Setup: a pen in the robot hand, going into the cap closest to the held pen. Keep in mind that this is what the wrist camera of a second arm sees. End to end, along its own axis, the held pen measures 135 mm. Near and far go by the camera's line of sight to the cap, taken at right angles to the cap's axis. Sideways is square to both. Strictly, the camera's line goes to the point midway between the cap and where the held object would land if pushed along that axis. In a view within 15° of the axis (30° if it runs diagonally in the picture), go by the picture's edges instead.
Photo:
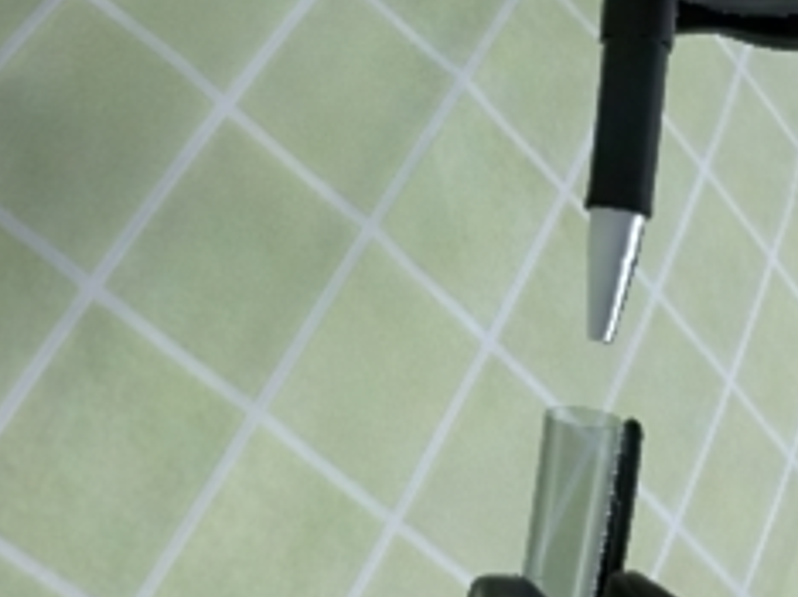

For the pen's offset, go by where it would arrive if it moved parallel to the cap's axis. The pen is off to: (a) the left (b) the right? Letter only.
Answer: b
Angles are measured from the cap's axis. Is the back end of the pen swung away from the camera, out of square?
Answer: Yes
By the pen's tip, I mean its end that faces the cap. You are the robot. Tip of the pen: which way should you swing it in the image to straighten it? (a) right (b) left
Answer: a
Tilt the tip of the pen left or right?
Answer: Right
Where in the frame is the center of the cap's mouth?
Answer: (583, 416)
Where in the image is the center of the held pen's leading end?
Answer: (599, 341)
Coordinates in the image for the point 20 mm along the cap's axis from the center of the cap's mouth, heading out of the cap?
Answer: (603, 249)
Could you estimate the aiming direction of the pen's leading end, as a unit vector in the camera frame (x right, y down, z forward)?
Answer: [-0.15, 0.98, 0.10]
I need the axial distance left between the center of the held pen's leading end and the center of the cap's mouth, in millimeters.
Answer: 8.9 mm
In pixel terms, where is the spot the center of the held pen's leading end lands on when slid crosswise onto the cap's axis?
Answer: (593, 343)
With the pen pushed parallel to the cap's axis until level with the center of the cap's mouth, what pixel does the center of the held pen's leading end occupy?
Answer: (590, 414)
